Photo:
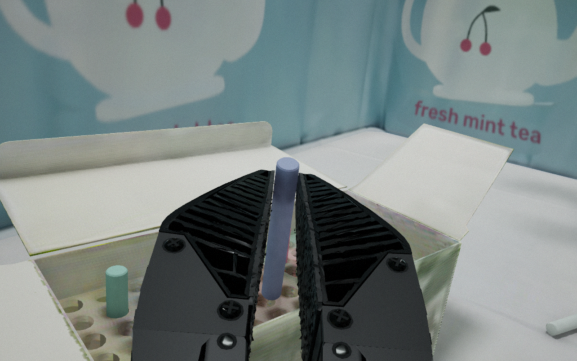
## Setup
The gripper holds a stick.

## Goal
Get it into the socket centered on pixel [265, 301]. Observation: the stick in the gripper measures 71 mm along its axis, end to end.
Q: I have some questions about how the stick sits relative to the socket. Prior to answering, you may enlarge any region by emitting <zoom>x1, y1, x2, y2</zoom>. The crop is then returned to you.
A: <zoom>210, 210, 330, 330</zoom>
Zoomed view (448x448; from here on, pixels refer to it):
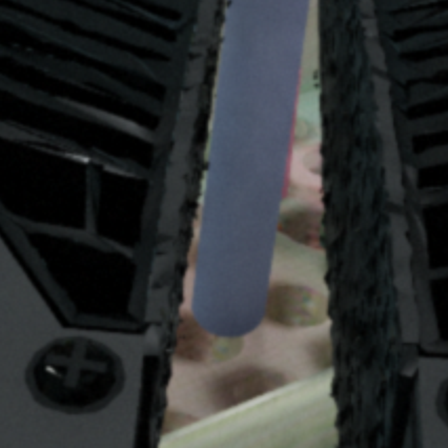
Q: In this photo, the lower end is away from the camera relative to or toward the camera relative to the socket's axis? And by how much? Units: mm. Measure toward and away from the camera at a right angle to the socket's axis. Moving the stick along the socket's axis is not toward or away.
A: away, 4 mm
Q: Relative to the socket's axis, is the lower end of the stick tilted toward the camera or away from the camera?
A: away
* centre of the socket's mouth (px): (206, 340)
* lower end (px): (228, 306)
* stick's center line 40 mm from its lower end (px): (260, 63)
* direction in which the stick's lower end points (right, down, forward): [-0.10, 0.77, 0.63]
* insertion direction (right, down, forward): [-0.10, 0.94, 0.33]
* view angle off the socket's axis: 56°
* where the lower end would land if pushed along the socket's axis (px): (226, 323)
